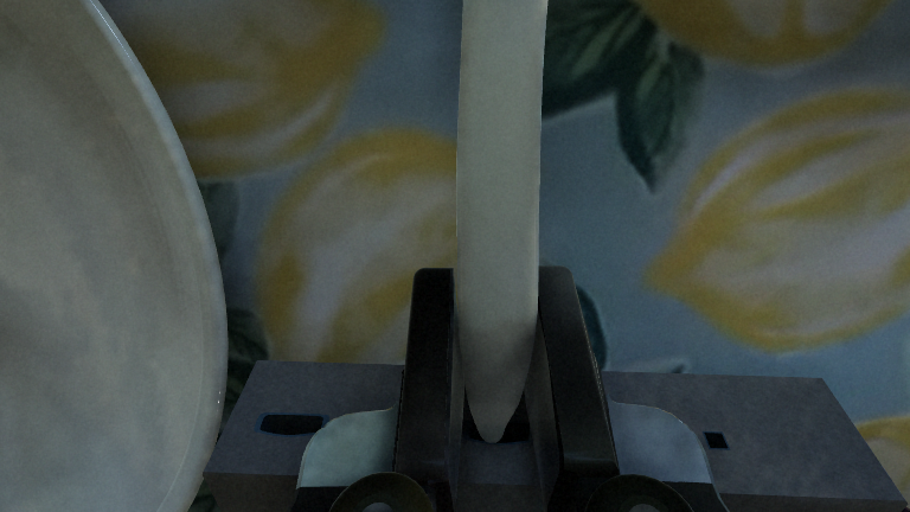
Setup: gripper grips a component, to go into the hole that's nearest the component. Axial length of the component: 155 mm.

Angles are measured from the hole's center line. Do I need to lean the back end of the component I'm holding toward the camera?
Yes.

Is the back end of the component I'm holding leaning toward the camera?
No.

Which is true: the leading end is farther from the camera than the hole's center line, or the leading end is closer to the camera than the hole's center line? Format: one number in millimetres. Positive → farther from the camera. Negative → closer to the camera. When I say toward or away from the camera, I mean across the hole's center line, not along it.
-1.6

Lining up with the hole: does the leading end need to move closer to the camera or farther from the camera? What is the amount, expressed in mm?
farther, 1.6 mm

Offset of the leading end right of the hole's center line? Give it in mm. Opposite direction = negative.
-1.6

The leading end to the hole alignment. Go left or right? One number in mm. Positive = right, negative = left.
1.6

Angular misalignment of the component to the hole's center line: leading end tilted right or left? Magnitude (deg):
0°

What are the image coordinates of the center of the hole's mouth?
(499, 432)

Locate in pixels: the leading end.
(491, 436)

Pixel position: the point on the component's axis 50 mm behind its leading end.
(502, 193)

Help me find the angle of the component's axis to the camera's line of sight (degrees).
37°

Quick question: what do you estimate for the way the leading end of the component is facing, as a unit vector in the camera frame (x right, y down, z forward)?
[0.01, 0.83, 0.56]

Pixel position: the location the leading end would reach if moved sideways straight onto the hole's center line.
(499, 430)

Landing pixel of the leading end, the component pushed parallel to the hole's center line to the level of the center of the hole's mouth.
(490, 439)

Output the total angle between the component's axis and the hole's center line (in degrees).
2°
